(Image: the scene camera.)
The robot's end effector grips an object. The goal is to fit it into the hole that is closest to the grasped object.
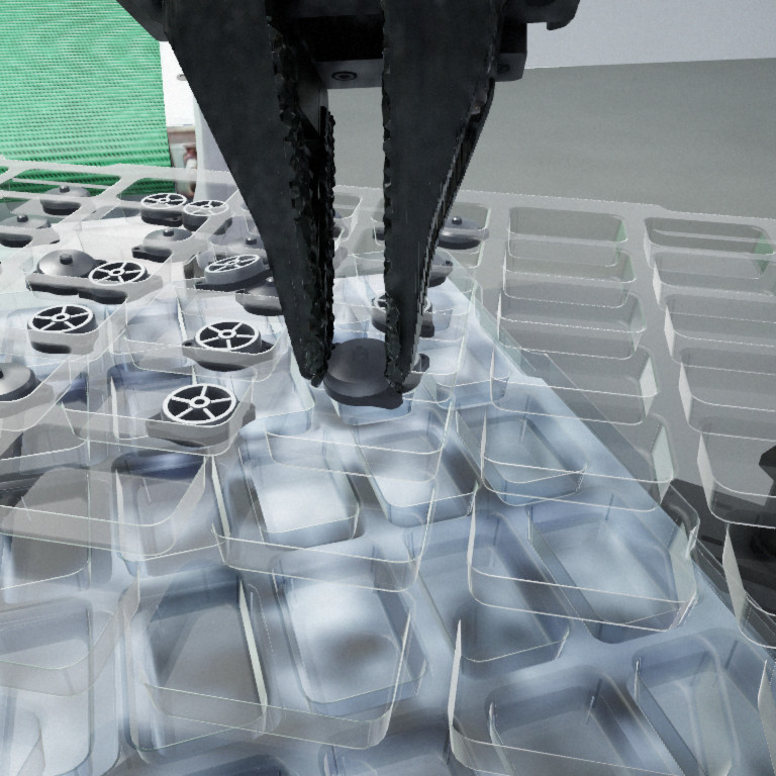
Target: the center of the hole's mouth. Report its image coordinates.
(360, 409)
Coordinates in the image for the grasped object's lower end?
(363, 379)
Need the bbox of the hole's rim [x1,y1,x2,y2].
[256, 371, 454, 454]
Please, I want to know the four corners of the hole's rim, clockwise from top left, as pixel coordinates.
(288, 371), (454, 389), (442, 454), (256, 431)
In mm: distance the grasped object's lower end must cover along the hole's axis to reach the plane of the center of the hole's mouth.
6 mm
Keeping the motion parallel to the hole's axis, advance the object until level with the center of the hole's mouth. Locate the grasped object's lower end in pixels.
(363, 399)
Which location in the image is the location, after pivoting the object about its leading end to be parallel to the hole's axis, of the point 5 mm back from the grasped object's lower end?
(363, 360)
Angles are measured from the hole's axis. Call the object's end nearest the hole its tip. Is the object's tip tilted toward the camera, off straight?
No.
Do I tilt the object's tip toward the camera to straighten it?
Yes.
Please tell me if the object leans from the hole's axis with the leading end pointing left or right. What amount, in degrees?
Right, 6°
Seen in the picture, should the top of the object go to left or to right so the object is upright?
right
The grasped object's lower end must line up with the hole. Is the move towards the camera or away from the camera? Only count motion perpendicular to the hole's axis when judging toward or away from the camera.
Towards
